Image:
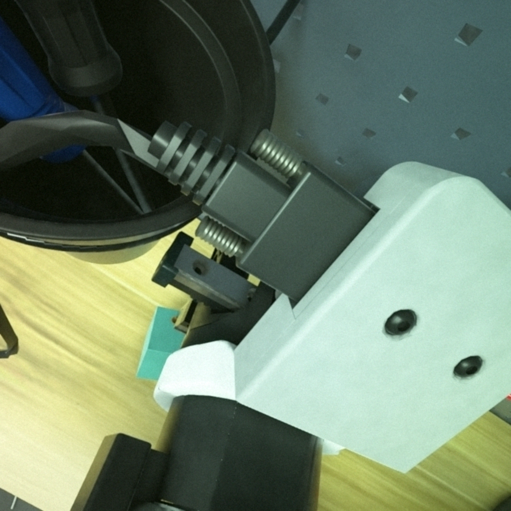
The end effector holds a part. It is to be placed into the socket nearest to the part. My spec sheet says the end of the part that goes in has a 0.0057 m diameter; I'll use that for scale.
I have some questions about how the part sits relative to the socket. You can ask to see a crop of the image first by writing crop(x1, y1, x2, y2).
crop(130, 270, 230, 370)
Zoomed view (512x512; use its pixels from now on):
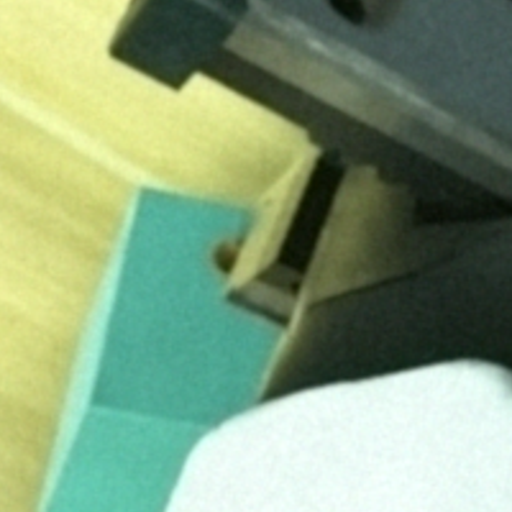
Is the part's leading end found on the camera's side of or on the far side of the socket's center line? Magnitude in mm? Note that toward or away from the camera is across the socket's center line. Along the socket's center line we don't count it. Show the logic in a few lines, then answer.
Leading end at x=238, y=242, socket at x=233, y=258
Gap along the axis ≈ 4.0 mm
Pushed straight in, it lands at x=232, y=254
Its miss has a component of 2.6 px away from the camera
Scale that way ≈ 5.27 px/mm
Offset = 2.6 / 5.27 = 0.5 mm
Final answer: 0.5 mm to the far side
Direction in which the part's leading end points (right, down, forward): [-0.58, 0.51, 0.64]
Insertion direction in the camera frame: [-0.41, 0.65, 0.64]
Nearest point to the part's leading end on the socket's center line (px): x=239, y=245
